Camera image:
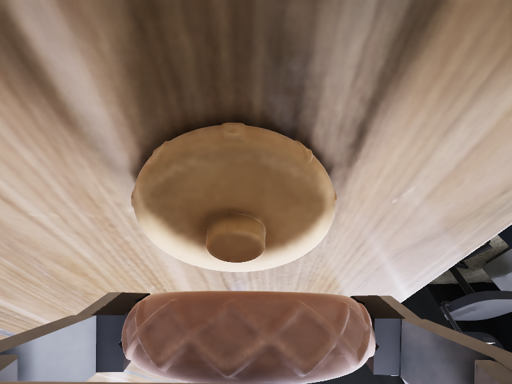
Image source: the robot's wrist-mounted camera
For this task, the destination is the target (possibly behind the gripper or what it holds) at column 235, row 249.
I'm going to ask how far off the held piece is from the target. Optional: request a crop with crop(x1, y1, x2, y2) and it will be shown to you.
crop(120, 74, 430, 384)
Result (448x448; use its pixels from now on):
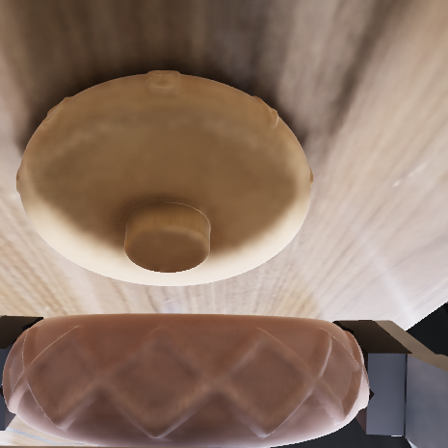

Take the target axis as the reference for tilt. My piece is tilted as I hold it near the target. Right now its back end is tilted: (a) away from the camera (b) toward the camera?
a

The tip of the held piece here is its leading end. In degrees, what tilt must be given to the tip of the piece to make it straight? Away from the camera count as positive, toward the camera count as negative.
+18°

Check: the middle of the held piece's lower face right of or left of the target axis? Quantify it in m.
0.0064 m right

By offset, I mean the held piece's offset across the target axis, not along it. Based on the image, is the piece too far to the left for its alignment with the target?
No
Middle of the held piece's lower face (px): (188, 321)
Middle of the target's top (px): (167, 253)
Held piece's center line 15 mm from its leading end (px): (187, 394)
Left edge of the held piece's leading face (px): (46, 319)
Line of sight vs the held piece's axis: 88°
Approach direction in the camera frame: [-0.02, -0.69, 0.72]
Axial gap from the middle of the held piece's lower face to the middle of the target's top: 0.0195 m
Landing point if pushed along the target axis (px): (188, 252)
